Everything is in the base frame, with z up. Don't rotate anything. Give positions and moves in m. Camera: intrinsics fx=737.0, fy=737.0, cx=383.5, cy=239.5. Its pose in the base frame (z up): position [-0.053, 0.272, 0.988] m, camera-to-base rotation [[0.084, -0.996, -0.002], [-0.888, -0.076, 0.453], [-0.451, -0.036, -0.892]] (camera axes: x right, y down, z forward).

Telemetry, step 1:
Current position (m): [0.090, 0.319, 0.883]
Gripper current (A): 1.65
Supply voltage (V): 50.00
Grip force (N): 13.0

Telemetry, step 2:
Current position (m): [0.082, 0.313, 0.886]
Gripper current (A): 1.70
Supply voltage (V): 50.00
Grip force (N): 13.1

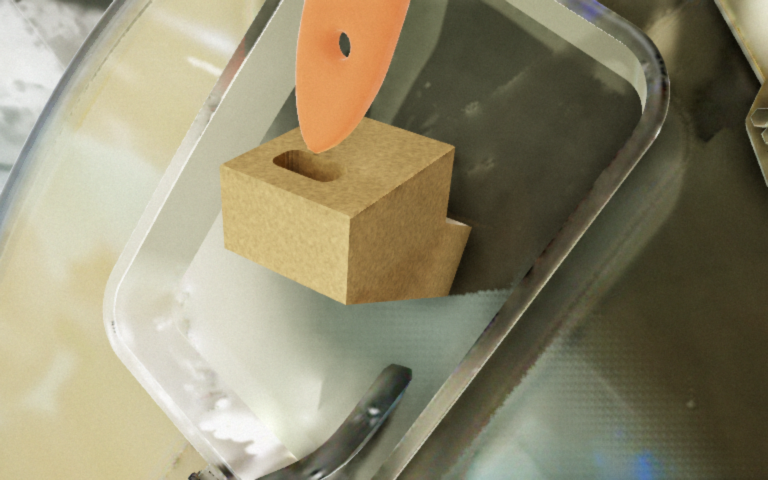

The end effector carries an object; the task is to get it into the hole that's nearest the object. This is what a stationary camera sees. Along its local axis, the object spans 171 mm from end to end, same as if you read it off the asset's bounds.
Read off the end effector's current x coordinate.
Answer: 0.082 m
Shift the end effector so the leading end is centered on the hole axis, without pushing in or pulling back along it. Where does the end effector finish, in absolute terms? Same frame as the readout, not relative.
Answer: [0.080, 0.313, 0.889]
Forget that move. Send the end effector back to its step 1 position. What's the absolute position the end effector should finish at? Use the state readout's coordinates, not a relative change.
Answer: [0.090, 0.319, 0.883]
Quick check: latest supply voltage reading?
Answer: 50.00 V
